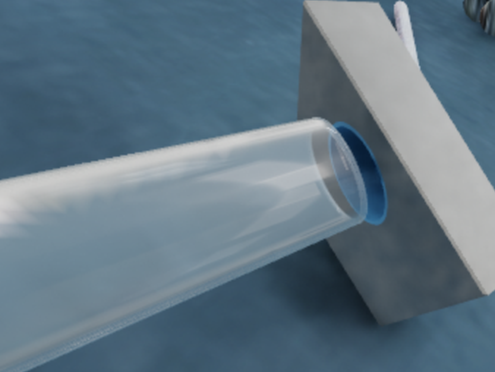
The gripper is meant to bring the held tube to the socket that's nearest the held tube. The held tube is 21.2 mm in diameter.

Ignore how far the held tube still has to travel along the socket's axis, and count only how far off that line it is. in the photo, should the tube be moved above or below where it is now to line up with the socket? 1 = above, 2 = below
2

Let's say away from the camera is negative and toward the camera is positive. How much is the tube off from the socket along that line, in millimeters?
+14.7 mm

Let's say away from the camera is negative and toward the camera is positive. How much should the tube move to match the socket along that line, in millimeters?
-14.7 mm
